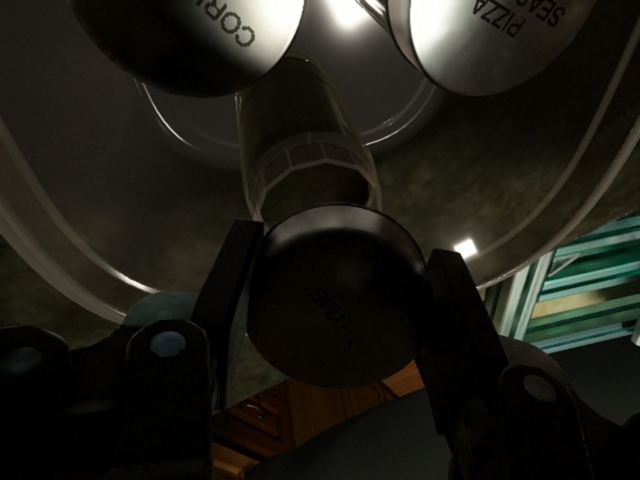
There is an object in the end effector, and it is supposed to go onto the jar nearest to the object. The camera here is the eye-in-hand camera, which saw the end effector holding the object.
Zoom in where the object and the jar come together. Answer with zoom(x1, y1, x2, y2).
zoom(200, 80, 480, 360)
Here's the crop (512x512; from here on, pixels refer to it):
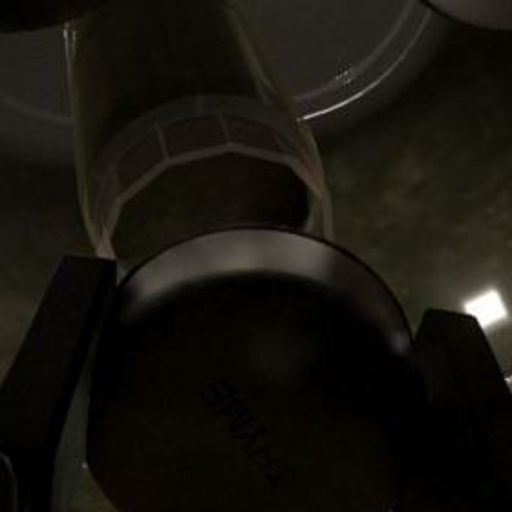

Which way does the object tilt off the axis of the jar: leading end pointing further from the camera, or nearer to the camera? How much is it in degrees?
Further, 19°

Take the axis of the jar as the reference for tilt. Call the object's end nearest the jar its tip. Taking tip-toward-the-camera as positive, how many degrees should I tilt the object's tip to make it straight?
19 degrees

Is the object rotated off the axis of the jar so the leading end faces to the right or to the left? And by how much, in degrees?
Right, 9°

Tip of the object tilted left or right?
Right

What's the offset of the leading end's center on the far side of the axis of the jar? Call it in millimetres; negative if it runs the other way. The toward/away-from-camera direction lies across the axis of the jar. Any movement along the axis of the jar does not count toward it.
4
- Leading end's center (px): [251, 373]
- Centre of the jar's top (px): [218, 249]
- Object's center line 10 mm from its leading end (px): [250, 414]
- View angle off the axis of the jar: 40°
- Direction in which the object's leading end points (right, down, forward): [0.05, -0.42, 0.91]
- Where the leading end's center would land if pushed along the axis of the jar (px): [221, 271]
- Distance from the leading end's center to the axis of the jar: 5 mm
